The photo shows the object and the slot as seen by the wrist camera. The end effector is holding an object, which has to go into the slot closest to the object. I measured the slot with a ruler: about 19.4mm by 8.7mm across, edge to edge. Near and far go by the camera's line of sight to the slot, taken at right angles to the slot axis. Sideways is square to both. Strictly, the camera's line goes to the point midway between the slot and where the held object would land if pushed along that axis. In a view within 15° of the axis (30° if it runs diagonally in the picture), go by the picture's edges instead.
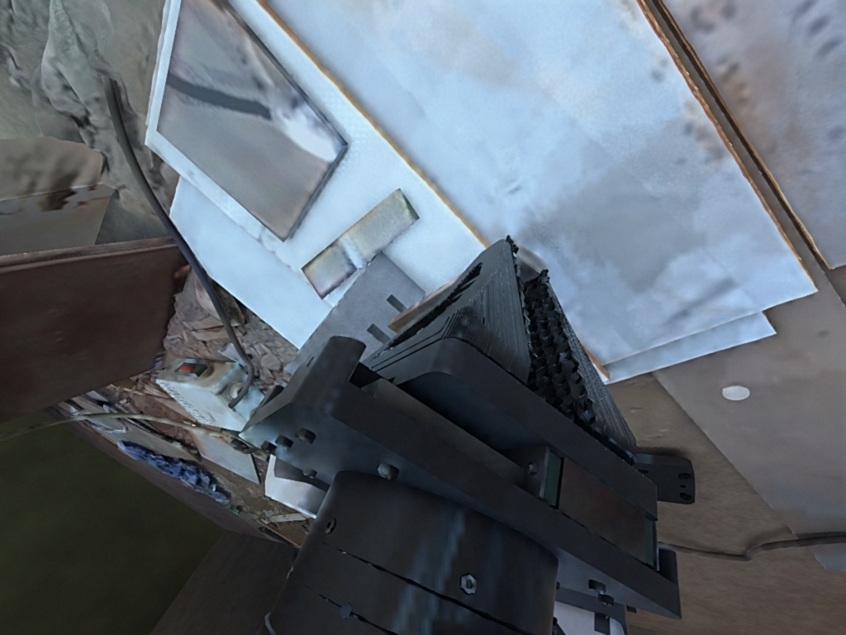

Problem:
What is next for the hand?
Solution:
Tilt the object's back end 2° toward the top of the picture and 12° to the far side, pivoting on its leading end. Roll it 6° clockwise, as seen from its back end. Move the object 5.1 mm toward the top of the picture and 2.7 mm to the far side. Then slide it straight in.
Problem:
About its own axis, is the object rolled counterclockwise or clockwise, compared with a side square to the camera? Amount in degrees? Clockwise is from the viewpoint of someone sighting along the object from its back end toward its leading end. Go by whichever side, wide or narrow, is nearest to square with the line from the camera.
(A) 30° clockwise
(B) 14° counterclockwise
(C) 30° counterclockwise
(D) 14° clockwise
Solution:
C
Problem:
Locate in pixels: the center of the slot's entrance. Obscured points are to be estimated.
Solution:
(379, 335)
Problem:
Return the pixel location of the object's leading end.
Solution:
(401, 329)
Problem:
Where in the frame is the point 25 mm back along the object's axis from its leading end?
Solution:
(421, 318)
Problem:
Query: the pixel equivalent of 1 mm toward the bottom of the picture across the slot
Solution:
1.5
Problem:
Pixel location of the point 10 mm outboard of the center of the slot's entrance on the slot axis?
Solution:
(387, 329)
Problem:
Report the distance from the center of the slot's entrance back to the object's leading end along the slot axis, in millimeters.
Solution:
22.8
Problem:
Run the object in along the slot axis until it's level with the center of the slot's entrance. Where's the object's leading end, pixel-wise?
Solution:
(381, 343)
